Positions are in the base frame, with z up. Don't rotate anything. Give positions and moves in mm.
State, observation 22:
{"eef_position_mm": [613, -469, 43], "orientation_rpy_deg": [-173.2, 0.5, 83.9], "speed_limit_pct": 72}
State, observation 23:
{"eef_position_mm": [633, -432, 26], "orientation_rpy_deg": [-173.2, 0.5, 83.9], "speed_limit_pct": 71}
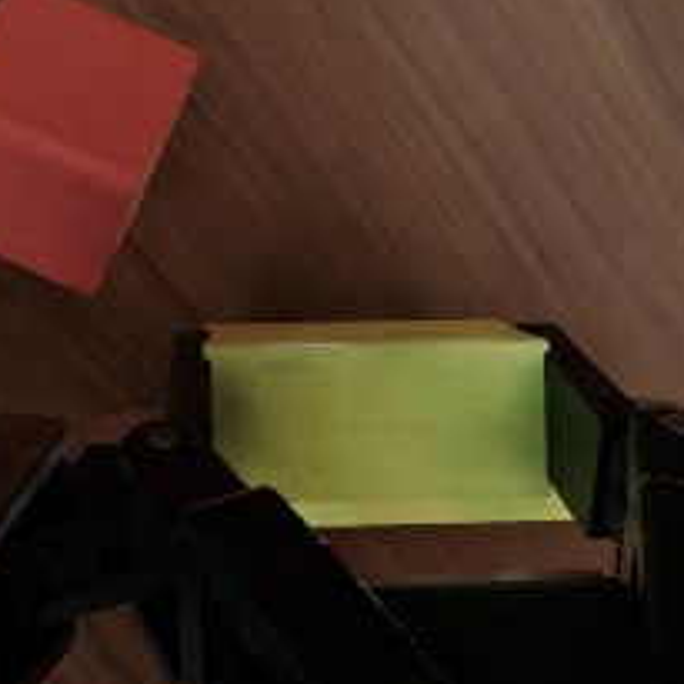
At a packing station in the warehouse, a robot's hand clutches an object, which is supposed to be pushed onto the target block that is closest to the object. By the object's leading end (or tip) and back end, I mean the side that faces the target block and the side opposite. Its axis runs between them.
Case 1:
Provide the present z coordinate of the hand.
26
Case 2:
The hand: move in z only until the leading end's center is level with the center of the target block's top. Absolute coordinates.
[633, -432, 22]
